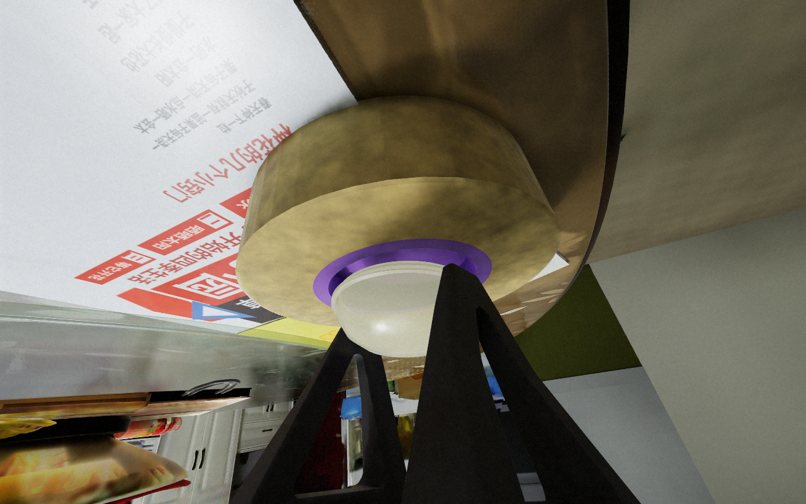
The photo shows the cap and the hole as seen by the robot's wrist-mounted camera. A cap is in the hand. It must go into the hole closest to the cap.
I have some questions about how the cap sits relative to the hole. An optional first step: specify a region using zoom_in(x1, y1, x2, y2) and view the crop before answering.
zoom_in(240, 150, 550, 460)
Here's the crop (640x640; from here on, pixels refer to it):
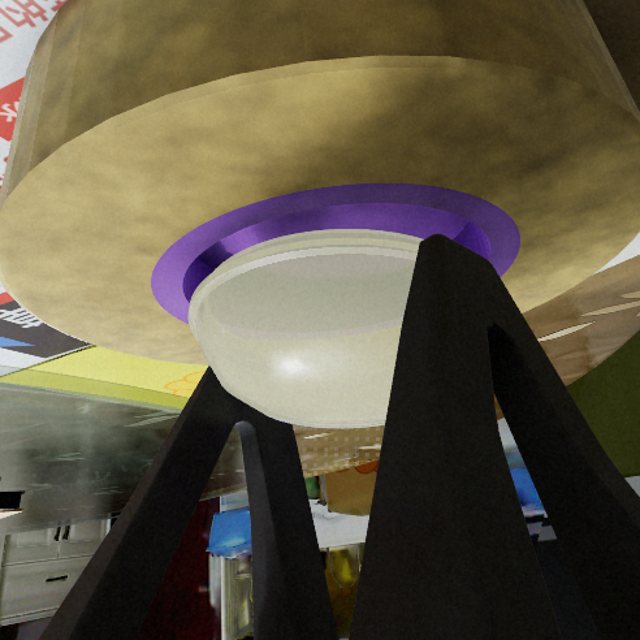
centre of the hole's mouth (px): (339, 282)
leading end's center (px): (343, 307)
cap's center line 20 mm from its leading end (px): (345, 411)
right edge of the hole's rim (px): (488, 261)
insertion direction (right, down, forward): [-0.12, -0.86, 0.50]
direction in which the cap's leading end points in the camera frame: [-0.01, -0.80, 0.60]
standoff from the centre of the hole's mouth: 7.4 mm
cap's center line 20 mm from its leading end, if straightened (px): (357, 413)
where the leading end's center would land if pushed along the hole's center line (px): (338, 272)

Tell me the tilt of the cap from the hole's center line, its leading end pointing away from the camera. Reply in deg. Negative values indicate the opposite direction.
+7

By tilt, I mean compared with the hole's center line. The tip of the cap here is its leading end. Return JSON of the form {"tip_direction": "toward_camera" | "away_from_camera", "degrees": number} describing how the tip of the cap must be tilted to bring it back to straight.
{"tip_direction": "toward_camera", "degrees": 7}

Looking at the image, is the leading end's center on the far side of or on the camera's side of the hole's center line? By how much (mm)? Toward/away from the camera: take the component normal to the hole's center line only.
camera's side, 4.8 mm

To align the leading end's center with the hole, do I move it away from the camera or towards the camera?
away

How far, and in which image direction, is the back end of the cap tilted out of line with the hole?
6° to the left

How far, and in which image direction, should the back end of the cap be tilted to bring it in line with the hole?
6° to the right
